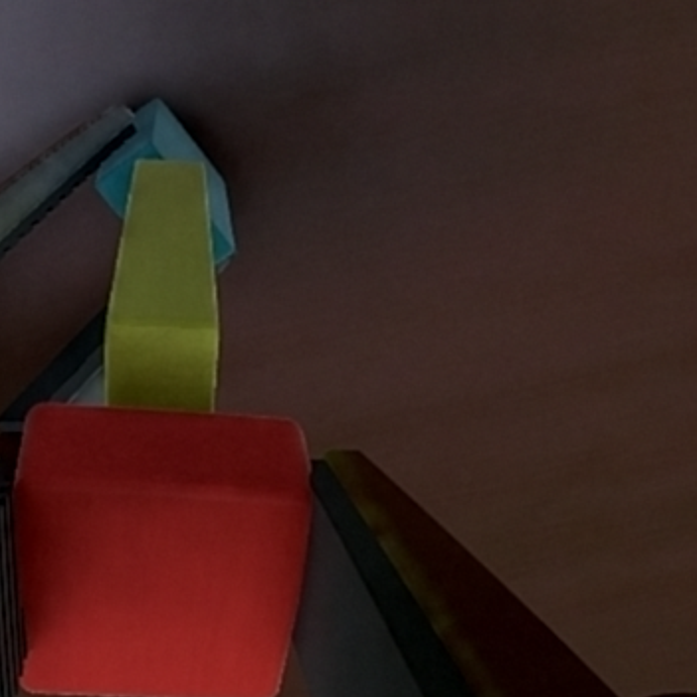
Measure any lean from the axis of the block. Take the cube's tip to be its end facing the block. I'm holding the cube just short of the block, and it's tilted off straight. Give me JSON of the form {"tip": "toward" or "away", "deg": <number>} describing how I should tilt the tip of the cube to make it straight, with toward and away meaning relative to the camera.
{"tip": "away", "deg": 4.7}
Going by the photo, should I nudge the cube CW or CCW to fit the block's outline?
Nudge it 2.3° CCW.
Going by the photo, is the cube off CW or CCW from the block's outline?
It's off 2.3° CW.
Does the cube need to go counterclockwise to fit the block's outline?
Yes
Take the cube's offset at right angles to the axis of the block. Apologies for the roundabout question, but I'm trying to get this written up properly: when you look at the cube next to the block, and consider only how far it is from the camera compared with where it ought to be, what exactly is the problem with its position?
It's too far from the camera
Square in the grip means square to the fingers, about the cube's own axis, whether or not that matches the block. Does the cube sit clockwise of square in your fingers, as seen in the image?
Yes
